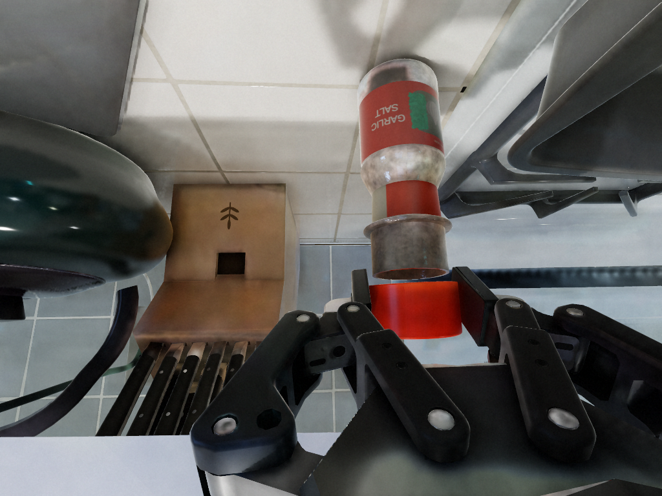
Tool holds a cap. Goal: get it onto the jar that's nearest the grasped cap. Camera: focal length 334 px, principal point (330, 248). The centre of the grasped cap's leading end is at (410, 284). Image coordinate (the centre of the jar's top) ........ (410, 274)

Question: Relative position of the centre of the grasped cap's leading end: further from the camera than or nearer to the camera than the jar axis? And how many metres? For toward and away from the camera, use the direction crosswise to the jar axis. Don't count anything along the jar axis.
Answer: Unclear from this view: probably between 0.0080 m nearer and 0.0060 m further. I'd look again from closer, or from another side.
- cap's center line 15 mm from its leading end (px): (413, 315)
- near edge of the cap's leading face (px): (410, 282)
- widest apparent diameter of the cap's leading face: 91 px
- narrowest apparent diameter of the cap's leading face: 3 px
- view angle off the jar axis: 81°
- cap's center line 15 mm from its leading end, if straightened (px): (413, 315)
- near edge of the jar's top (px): (409, 268)

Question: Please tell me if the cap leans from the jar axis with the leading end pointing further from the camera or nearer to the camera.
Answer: nearer

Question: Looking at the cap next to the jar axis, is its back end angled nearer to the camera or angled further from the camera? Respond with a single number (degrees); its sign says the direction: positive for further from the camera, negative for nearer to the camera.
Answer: 5
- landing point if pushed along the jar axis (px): (409, 272)
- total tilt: 5°
